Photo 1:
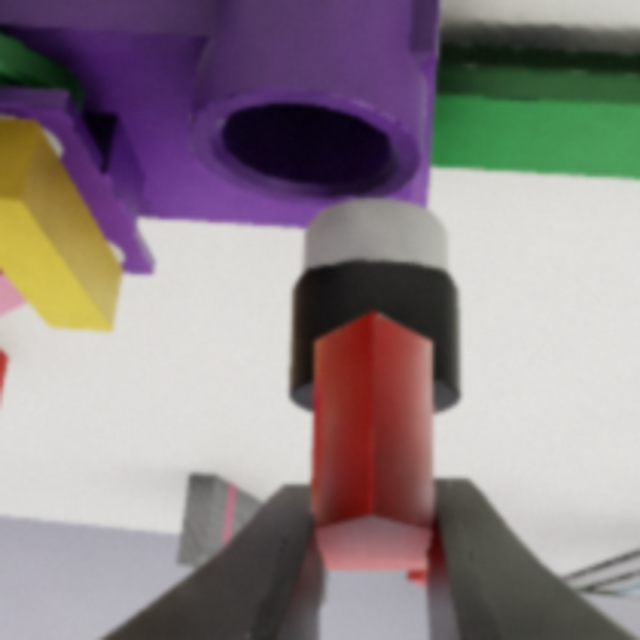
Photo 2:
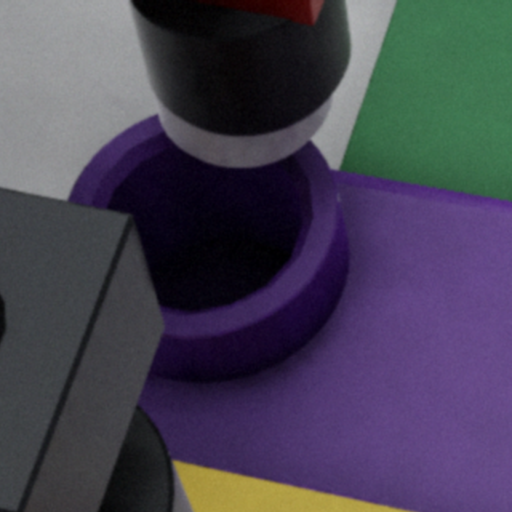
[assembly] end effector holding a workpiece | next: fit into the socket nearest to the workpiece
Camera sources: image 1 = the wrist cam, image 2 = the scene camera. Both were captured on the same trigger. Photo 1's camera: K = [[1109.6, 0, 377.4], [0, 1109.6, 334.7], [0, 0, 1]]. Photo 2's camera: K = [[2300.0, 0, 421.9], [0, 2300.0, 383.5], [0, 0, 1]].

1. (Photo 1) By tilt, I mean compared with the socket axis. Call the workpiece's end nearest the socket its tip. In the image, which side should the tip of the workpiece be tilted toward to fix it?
Right
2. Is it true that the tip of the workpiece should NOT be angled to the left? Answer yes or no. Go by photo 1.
yes
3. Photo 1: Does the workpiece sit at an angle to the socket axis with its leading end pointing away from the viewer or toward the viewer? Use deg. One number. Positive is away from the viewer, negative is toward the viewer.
0
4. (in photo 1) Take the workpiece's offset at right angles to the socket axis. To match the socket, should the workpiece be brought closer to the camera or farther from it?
Closer
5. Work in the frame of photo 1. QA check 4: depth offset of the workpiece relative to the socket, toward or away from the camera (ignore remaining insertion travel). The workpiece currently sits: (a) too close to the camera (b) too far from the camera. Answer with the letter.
b
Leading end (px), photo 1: (376, 225)
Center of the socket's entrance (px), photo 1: (305, 154)
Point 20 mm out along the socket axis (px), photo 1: (290, 281)
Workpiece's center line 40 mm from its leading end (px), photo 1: (374, 498)
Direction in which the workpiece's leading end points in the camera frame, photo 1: [0.01, -0.95, 0.33]
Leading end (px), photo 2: (247, 107)
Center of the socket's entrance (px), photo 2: (199, 216)
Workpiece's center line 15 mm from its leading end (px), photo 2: (230, 22)
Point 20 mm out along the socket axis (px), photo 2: (168, 119)
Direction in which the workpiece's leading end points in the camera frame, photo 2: [0.07, 0.54, 0.84]
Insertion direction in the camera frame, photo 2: [0.09, 0.49, 0.87]
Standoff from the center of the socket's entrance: 8.7 mm
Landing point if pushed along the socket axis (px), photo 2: (258, 148)
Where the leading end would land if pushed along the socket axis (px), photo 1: (381, 172)
